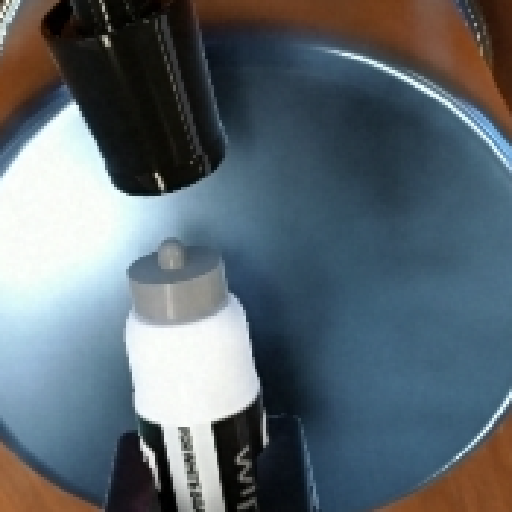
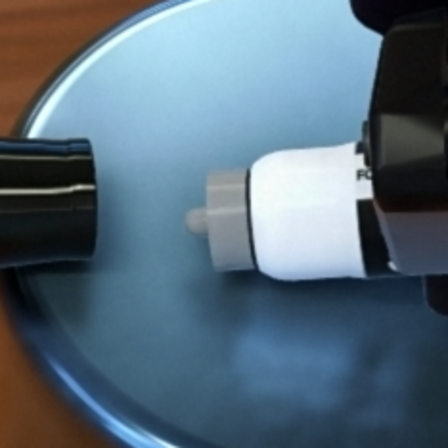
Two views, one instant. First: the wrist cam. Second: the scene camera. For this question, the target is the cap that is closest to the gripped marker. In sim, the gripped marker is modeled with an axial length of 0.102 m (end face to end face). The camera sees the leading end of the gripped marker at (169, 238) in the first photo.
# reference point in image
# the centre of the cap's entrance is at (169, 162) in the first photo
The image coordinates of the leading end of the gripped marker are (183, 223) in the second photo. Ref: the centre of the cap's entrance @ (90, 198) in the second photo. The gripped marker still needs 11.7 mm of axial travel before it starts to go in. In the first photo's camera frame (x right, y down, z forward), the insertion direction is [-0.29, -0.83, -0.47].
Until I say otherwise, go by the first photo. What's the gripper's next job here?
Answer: Tilt the gripped marker's back end 9.4° right and 11.0° away from the camera, pivoting on its leading end. Shift the gripped marker 3.3 mm right and 1.9 mm towards the camera. Then slide it straight in.
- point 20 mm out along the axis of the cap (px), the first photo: (213, 286)
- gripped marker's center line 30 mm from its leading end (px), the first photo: (205, 438)
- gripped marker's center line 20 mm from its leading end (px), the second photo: (340, 211)
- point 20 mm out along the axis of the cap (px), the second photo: (245, 193)
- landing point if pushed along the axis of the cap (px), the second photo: (92, 226)
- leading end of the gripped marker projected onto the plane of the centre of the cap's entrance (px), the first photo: (142, 164)
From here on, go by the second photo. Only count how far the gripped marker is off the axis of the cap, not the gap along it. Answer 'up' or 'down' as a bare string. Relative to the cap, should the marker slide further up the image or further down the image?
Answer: up
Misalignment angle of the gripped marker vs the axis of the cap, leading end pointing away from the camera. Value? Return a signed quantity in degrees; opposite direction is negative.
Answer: 14.2
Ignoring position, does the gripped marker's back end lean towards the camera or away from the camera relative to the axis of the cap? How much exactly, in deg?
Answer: towards, 14.2°
